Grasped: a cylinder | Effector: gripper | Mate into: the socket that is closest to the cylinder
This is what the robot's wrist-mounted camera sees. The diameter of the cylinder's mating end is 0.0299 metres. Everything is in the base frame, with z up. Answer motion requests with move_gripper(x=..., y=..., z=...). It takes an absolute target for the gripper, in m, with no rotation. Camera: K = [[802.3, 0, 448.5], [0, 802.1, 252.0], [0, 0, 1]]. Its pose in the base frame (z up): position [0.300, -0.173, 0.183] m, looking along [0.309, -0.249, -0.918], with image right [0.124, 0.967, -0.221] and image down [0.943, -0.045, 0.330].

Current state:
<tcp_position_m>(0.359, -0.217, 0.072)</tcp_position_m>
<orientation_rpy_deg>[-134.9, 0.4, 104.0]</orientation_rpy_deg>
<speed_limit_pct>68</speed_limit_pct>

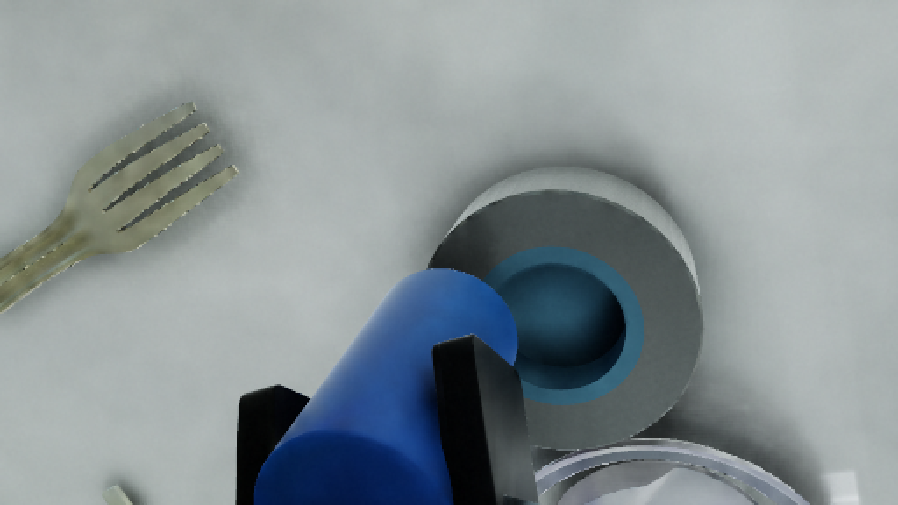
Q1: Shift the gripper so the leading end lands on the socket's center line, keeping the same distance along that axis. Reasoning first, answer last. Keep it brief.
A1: Now at (0.359, -0.217, 0.072)
Move by (0.006, 0.020, 0.000)
x: 0.359 + 0.006 = 0.365
y: -0.217 + 0.020 = -0.197
z: 0.072 + 0.000 = 0.072
Final answer: move_gripper(x=0.365, y=-0.197, z=0.072)
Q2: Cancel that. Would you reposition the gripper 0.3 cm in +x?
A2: move_gripper(x=0.362, y=-0.217, z=0.072)
